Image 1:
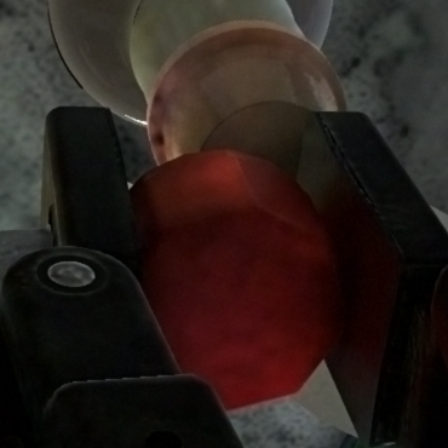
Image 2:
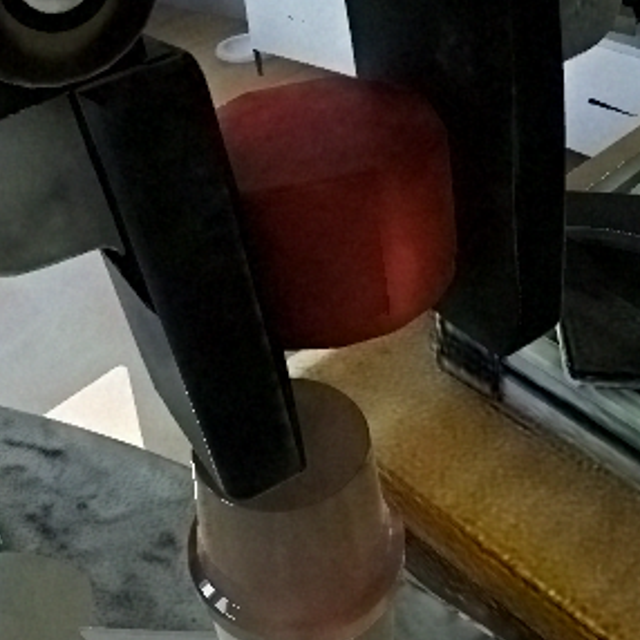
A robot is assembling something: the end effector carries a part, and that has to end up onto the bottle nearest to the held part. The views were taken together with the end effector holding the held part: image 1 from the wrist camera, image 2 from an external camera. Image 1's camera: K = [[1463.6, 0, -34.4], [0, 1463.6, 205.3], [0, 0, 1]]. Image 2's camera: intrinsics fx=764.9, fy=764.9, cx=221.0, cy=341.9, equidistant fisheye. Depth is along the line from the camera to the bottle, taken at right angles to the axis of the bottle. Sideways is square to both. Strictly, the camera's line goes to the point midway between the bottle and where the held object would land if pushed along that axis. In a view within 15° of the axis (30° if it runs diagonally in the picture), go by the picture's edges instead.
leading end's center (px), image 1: (208, 249)
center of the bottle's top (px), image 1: (270, 173)
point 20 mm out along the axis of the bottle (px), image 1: (299, 238)
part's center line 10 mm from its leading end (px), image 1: (223, 294)
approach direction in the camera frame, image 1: [0.04, -0.37, 0.93]
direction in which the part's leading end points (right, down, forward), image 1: [-0.01, -0.46, 0.89]
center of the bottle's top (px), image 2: (279, 438)
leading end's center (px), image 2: (326, 267)
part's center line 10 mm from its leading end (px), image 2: (308, 172)
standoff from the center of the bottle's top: 15 mm
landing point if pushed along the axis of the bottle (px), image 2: (334, 381)
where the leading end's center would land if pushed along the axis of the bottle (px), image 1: (194, 199)
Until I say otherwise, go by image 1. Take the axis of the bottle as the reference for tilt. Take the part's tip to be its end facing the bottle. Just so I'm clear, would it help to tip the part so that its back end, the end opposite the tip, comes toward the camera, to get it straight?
Yes
